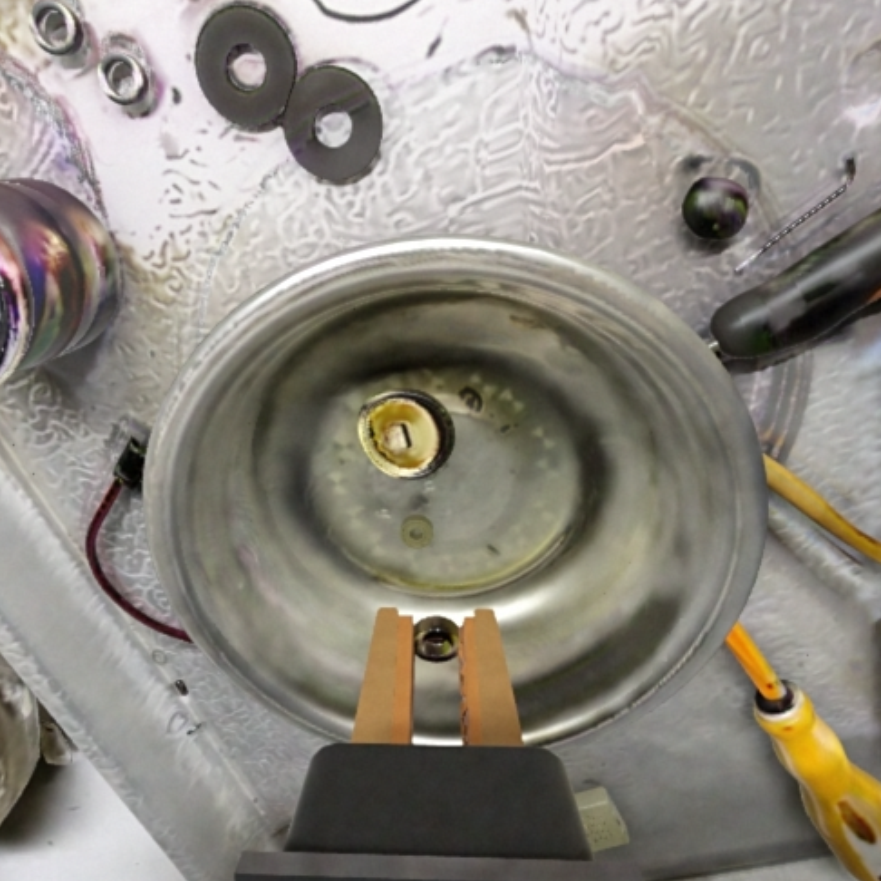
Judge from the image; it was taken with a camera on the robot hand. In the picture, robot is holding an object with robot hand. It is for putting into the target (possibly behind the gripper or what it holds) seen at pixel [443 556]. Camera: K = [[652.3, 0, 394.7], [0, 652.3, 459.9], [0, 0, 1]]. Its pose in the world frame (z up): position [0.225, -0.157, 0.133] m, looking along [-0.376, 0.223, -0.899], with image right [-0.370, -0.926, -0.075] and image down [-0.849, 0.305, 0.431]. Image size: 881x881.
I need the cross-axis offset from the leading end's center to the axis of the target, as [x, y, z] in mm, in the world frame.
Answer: [4.5, -3.1, 0.0]

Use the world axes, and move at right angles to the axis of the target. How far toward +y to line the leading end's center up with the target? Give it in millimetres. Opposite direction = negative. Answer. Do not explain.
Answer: -3.1

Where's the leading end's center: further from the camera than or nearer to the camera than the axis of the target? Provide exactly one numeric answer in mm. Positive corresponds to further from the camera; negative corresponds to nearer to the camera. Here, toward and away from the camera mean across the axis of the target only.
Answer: +5.3

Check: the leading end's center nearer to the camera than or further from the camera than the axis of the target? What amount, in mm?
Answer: further, 5.3 mm

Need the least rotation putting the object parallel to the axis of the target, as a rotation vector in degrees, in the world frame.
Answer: [2, 8, 0]
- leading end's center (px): x=436, y=631
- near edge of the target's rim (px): x=450, y=264
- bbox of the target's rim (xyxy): [167, 270, 741, 753]
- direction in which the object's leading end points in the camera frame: [0.05, -0.56, 0.83]
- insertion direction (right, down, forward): [0.08, -0.43, 0.90]
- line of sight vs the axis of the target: 34 deg
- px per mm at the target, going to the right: 4.3
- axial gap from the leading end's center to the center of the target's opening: 19.9 mm
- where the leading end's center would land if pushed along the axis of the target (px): x=437, y=574
